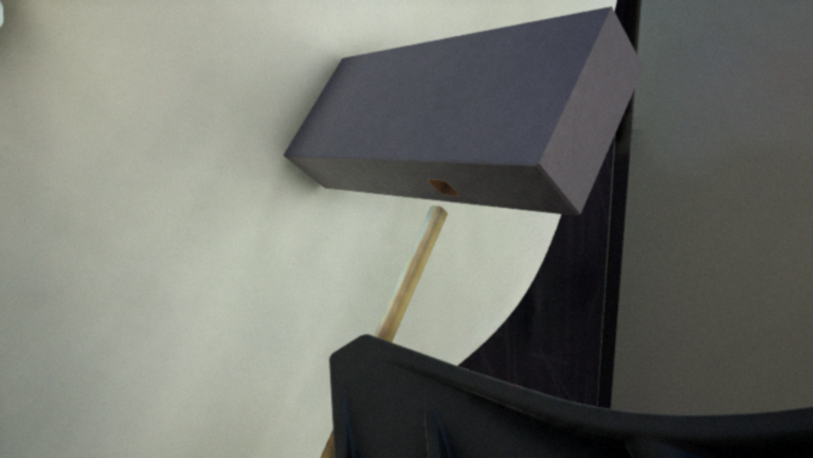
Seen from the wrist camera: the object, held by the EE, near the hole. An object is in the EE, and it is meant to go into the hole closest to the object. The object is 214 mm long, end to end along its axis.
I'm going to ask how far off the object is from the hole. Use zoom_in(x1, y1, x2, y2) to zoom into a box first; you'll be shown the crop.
zoom_in(360, 150, 490, 280)
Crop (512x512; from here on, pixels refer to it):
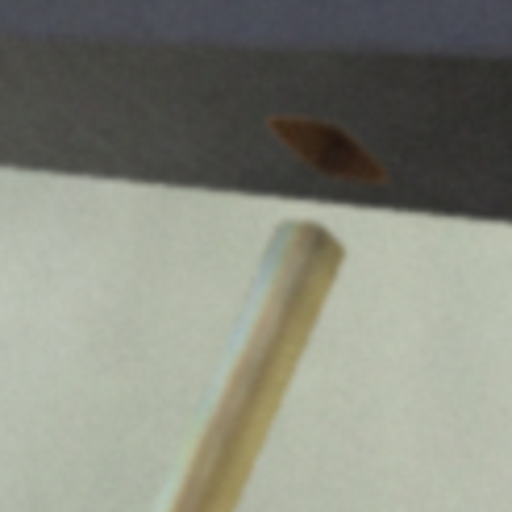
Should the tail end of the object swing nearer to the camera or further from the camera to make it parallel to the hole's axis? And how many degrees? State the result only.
Further, 4°
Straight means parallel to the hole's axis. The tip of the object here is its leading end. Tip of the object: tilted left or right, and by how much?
Left by 3°
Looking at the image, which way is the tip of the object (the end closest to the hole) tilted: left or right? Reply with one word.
left
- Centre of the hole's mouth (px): (327, 149)
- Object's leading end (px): (312, 235)
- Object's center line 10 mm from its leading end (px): (259, 359)
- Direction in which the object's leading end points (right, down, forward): [0.39, -0.86, 0.33]
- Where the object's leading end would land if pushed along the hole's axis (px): (346, 169)
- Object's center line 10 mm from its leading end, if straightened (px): (250, 358)
